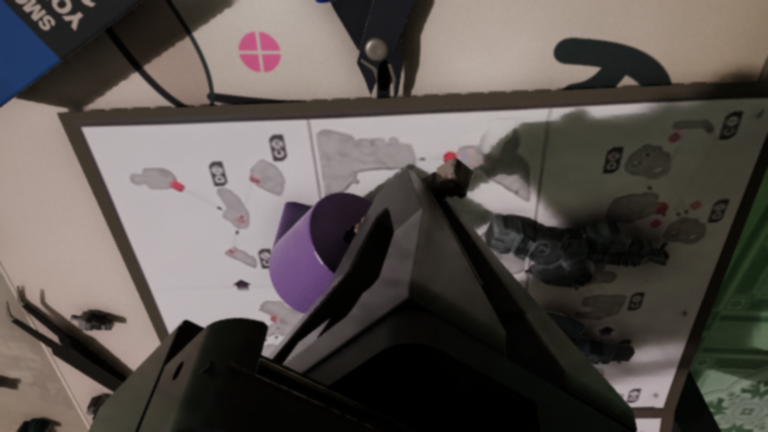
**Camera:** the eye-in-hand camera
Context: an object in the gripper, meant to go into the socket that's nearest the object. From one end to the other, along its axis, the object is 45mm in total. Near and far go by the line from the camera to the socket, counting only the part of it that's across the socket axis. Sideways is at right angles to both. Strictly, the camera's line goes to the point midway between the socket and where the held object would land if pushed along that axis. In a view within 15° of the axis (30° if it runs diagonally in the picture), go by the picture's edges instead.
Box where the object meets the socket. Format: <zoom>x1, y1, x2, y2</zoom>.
<zoom>300, 210, 400, 310</zoom>
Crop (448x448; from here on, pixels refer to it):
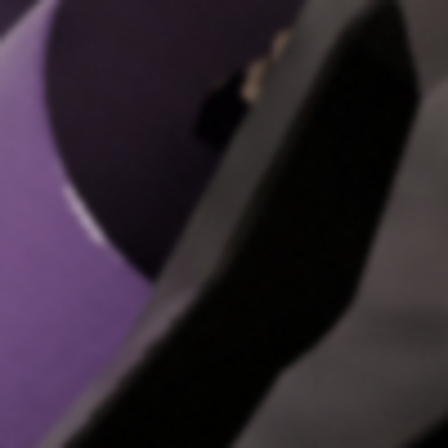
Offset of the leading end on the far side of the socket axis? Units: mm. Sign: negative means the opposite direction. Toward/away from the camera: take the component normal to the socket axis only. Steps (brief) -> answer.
Leading end at [287, 85], socket at [247, 121]
Gap along the axis ≈ 2.3 mm
Pushed straight in, it lands at [270, 99]
Its miss has a component of 31.8 px to the far side
Scale that way ≈ 10.72 px/mm
Offset = 31.8 / 10.72 = 3.0 mm
Answer: 3.0
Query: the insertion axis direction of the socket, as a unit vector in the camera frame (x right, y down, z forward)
[-0.54, 0.43, 0.72]
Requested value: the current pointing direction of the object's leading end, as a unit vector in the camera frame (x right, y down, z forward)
[-0.60, 0.35, 0.73]
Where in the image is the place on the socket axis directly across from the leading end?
[264, 107]
